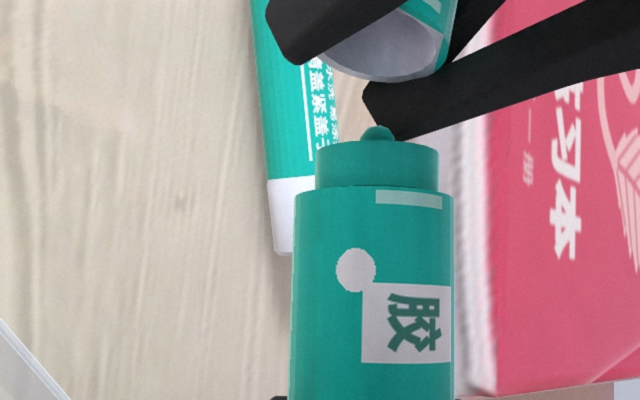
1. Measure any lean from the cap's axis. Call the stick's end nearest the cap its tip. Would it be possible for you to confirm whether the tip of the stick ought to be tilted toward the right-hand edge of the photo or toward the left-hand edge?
It ought to be tilted toward the right-hand edge.
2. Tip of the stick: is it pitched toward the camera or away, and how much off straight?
Toward, 10°
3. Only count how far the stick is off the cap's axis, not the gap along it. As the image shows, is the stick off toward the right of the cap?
Yes
